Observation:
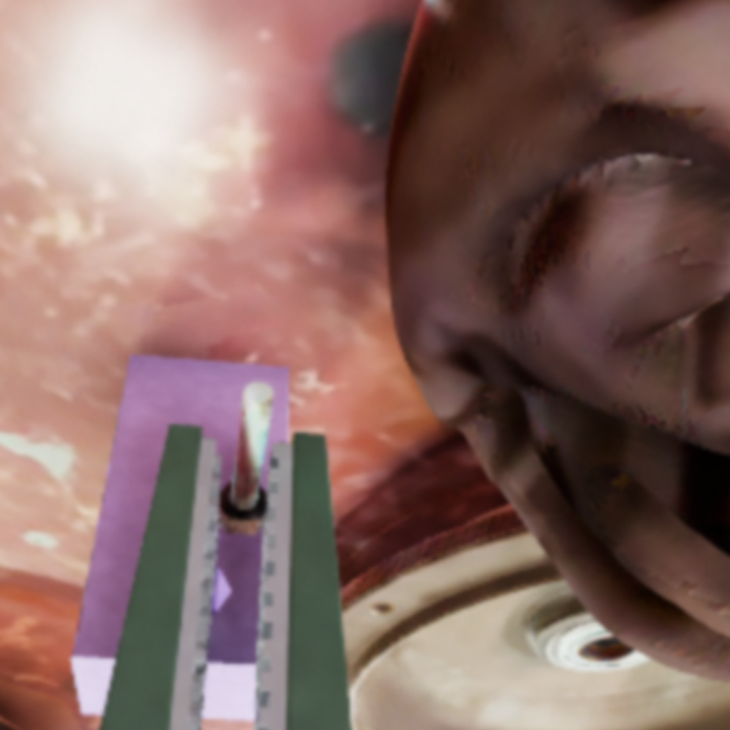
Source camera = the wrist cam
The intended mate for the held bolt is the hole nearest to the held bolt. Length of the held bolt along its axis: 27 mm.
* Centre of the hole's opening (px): (201, 589)
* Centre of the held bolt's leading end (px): (241, 515)
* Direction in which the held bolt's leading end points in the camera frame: [-0.12, 0.71, 0.70]
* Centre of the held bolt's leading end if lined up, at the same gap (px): (205, 526)
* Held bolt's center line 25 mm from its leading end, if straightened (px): (253, 409)
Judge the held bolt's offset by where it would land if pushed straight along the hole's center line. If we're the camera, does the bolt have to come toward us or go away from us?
toward us
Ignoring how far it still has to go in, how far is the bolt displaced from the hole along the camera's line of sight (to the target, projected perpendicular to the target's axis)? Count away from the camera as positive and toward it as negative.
+2.5 mm
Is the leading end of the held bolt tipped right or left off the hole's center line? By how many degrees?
Right, 1°
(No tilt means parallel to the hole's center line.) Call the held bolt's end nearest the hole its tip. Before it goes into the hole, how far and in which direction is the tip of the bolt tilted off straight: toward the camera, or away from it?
4° toward the camera
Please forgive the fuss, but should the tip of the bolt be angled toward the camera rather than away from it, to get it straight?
No
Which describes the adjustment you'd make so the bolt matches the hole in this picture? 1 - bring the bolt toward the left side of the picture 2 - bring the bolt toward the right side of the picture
1
